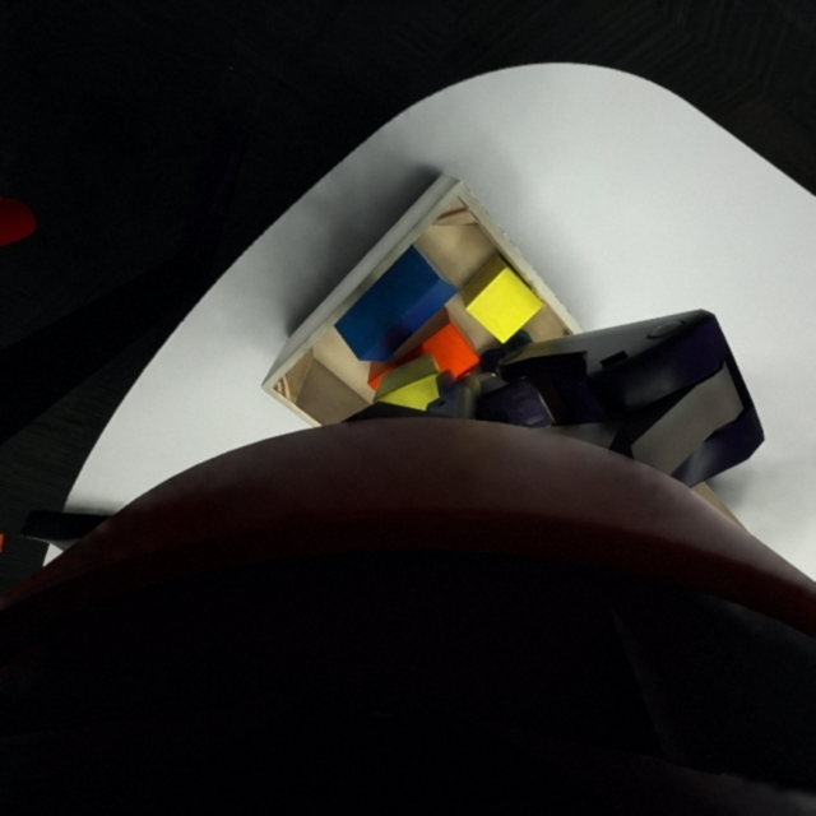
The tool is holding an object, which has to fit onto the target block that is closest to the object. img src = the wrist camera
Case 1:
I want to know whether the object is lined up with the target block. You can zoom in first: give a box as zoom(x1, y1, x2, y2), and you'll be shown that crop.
zoom(340, 290, 580, 530)
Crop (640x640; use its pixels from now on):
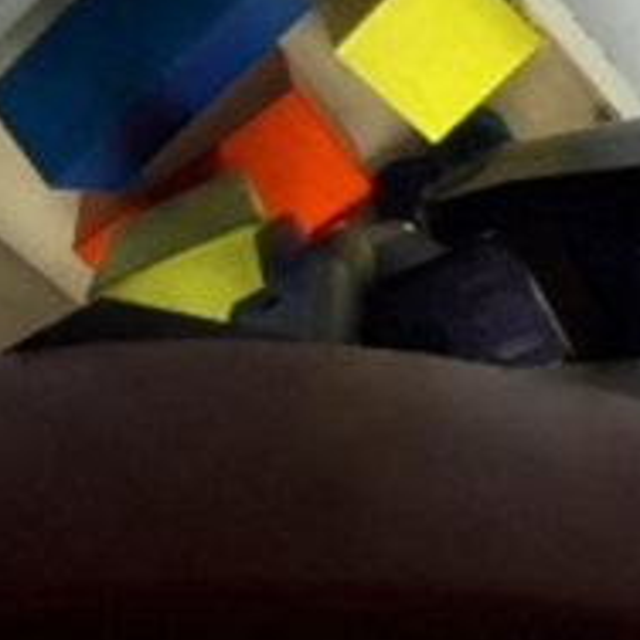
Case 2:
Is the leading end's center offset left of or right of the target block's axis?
Left
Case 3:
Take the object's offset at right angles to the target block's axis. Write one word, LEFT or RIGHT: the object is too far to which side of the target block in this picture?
LEFT
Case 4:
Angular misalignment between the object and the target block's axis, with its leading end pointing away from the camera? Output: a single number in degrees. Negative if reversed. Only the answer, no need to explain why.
17
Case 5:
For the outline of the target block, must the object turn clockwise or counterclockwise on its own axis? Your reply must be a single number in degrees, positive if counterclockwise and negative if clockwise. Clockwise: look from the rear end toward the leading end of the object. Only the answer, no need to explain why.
13
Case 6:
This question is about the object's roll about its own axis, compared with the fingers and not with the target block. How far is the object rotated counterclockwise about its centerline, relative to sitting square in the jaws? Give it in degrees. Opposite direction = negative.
-5
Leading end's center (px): (207, 261)
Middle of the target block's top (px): (220, 220)
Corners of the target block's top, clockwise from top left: (69, 250), (293, 85), (375, 189), (155, 339)
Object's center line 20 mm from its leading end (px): (207, 283)
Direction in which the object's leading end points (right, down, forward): [0.01, -0.24, 0.97]
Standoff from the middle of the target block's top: 18.0 mm
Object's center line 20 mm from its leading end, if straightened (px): (210, 313)
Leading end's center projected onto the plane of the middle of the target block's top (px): (204, 221)
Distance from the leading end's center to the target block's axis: 3.4 mm
